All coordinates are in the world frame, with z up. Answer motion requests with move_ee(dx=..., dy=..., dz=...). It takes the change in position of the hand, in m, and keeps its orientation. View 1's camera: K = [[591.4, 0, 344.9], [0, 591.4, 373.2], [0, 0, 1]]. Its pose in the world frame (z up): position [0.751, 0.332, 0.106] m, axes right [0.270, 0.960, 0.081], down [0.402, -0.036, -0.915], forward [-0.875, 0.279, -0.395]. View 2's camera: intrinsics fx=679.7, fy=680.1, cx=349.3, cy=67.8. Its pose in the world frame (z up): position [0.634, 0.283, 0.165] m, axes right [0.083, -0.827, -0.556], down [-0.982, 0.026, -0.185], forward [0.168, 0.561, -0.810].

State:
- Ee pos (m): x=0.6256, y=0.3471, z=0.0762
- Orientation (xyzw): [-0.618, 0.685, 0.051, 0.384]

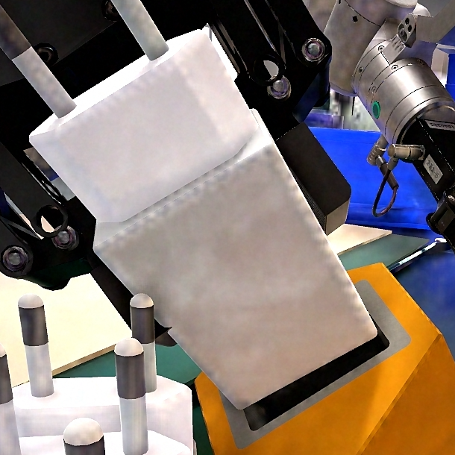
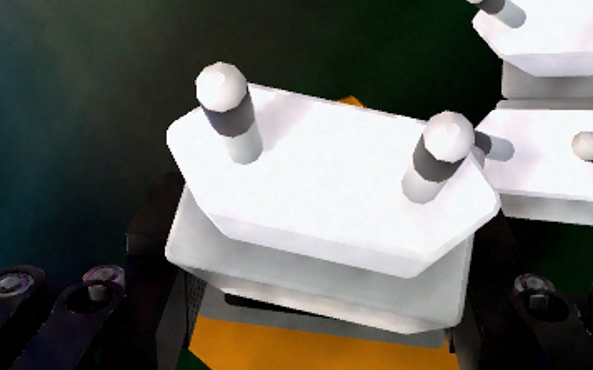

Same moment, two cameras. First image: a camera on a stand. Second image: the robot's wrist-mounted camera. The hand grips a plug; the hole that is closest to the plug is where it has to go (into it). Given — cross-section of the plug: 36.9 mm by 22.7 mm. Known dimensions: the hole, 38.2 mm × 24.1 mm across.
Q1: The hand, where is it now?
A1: x=0.6256, y=0.3471, z=0.0762
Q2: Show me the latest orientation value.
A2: [-0.618, 0.685, 0.051, 0.384]
